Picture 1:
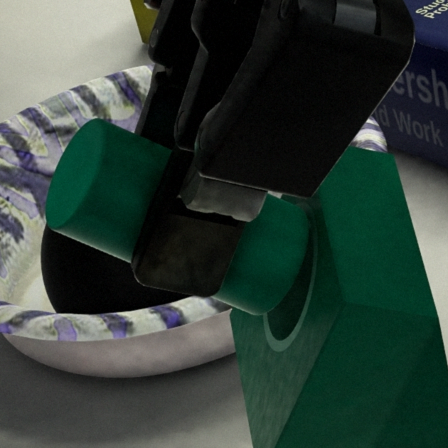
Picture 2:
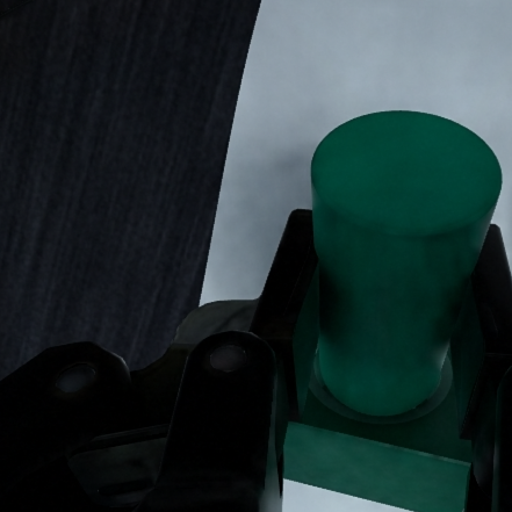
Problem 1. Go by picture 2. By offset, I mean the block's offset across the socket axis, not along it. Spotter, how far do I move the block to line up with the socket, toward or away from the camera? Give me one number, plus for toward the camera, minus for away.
-3 mm
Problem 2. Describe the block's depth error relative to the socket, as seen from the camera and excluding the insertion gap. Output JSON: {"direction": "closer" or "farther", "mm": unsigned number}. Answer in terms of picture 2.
{"direction": "closer", "mm": 3}
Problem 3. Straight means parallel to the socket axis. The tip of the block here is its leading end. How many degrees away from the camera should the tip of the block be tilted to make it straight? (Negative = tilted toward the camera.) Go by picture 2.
-14°
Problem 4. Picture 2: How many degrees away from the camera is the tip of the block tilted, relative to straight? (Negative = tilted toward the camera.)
14°
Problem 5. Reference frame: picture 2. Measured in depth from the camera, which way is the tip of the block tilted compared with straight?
Away from the camera
